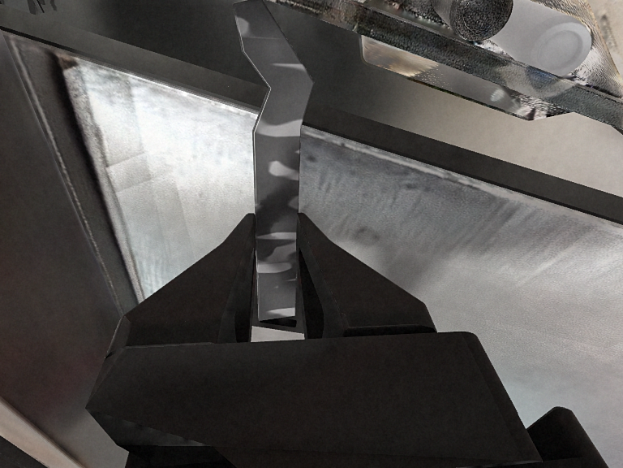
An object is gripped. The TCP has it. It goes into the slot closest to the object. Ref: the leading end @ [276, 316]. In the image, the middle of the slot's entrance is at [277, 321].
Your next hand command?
Swing the object's back end 10° towards the camera, pivoting on its leading end. Twist it 19° clockwise, as seen from its back end. Shift the object 2 mm towards the camera. Then slide it straight in.

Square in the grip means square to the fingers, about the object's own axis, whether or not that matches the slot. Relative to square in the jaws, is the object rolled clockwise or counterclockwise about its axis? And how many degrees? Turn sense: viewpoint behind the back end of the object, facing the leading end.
Counterclockwise, 7°

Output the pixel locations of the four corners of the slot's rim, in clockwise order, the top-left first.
[259, 314], [297, 320], [295, 327], [257, 322]

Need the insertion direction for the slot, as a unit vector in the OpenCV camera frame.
[-0.08, 0.74, 0.67]

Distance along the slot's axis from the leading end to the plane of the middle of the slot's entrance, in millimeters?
2 mm

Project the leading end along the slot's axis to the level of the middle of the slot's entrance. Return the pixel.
[276, 318]

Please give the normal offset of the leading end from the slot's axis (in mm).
2 mm
